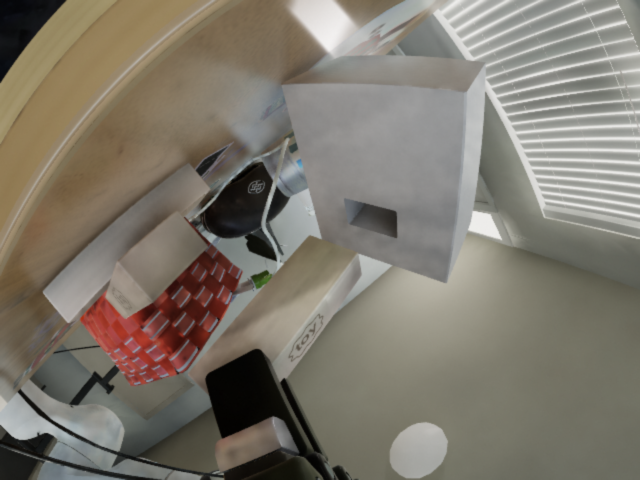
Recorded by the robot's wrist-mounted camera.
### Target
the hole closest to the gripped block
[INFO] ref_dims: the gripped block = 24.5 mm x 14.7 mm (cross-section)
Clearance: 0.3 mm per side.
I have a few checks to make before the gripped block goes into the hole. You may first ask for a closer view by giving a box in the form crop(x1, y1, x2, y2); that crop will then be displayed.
crop(180, 150, 420, 390)
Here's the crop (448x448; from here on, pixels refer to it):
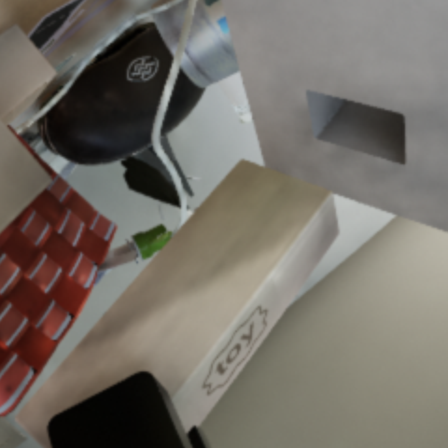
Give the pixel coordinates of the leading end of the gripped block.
[290, 195]
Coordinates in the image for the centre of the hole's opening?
[355, 127]
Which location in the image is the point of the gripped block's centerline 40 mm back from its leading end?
[181, 332]
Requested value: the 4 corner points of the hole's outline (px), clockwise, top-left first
[305, 89], [404, 114], [406, 165], [314, 138]
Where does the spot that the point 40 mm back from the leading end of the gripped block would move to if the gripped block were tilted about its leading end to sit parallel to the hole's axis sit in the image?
[182, 331]
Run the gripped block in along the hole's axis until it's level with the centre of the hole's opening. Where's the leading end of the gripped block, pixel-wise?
[333, 140]
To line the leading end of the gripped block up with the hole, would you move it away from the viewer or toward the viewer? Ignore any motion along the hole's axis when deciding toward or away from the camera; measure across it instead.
toward
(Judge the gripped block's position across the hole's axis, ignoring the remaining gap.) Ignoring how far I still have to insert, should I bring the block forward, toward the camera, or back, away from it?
I should bring it forward.
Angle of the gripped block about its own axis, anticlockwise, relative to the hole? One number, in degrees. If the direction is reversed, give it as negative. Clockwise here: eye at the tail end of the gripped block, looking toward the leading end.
0
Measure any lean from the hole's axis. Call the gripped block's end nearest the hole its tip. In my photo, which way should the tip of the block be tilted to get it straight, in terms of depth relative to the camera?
Away from the camera
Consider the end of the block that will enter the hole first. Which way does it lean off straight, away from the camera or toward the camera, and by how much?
Toward the camera, 2°
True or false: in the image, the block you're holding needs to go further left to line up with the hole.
False
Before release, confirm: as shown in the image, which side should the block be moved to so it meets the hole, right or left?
Right
